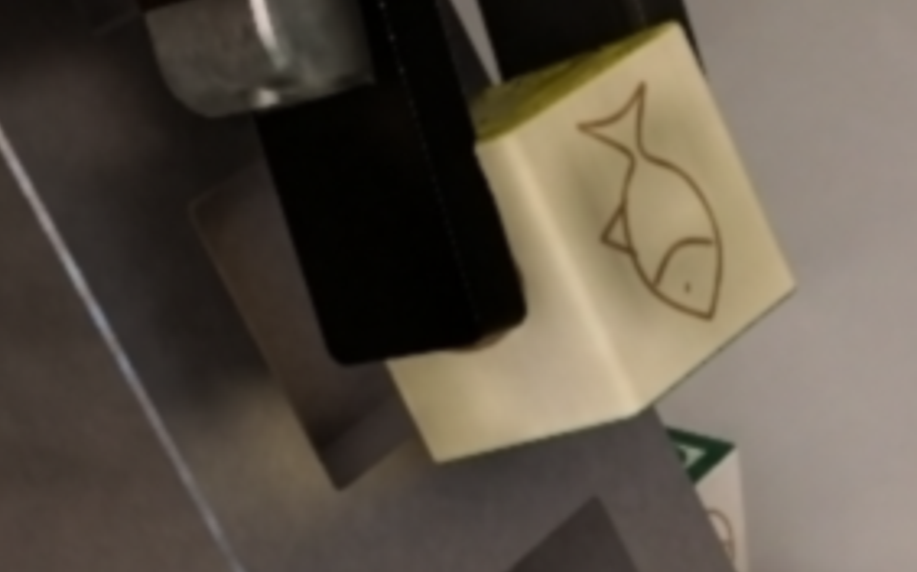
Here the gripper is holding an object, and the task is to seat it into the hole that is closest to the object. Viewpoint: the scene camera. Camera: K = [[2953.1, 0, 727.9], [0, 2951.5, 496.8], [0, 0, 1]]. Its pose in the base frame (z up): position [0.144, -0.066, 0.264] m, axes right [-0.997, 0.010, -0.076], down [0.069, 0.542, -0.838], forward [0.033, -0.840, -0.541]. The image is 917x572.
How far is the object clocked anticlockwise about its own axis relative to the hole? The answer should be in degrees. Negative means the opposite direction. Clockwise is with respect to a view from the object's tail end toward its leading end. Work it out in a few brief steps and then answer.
Across its leading end, its midline runs from [394, 141] to [521, 405]
Matched to the hole, that would run from [392, 142] to [522, 403]
So it's rolled about 1° clockwise
Answer: -1

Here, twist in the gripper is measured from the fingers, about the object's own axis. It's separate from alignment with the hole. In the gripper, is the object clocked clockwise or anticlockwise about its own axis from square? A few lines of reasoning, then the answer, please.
Across its leading end, its midline runs from [394, 141] to [521, 405]
Square in the fingers, that would run from [408, 135] to [507, 413]
So it's rolled about 8° anticlockwise
Answer: Anticlockwise

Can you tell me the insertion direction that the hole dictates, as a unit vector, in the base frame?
[0.75, -0.48, -0.45]

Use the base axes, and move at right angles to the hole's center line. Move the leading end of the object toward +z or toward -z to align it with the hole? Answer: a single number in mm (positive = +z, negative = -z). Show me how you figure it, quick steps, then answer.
Move toward the bottom of the picture ≈ -2.5 mm, along [-0.24, 0.43, -0.87]
Move further from the camera ≈ -11.2 mm, along [-0.61, -0.76, -0.21]
z: -2.5 × -0.87 + -11.2 × -0.21 = 4.5 mm
Answer: 4.5

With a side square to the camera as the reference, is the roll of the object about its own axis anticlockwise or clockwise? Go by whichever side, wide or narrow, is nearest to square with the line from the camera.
Anticlockwise

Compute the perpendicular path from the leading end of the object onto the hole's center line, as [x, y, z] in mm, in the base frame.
[7.4, 7.5, 4.5]

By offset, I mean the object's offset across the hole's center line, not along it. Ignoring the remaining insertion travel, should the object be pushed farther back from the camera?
No.

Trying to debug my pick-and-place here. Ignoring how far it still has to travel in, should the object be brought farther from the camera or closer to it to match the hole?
Closer

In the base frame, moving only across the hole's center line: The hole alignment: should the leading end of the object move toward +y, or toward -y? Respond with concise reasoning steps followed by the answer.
Move toward the bottom of the picture ≈ -2.5 mm, along [-0.24, 0.43, -0.87]
Move further from the camera ≈ -11.2 mm, along [-0.61, -0.76, -0.21]
y: -2.5 × 0.43 + -11.2 × -0.76 = 7.4 mm
Answer: +y

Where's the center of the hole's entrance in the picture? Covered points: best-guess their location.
[362, 281]

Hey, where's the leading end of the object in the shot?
[458, 275]

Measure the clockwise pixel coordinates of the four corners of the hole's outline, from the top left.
[180, 201], [385, 78], [526, 353], [337, 493]

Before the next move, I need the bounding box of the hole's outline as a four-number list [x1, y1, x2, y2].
[180, 78, 526, 493]

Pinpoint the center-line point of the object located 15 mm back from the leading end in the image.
[556, 246]

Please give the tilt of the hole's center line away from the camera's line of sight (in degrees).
42°

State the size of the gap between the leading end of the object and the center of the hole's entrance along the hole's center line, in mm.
2.0 mm

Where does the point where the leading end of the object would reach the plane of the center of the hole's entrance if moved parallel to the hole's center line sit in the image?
[445, 279]

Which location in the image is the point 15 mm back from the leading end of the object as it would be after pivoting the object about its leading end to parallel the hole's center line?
[556, 243]
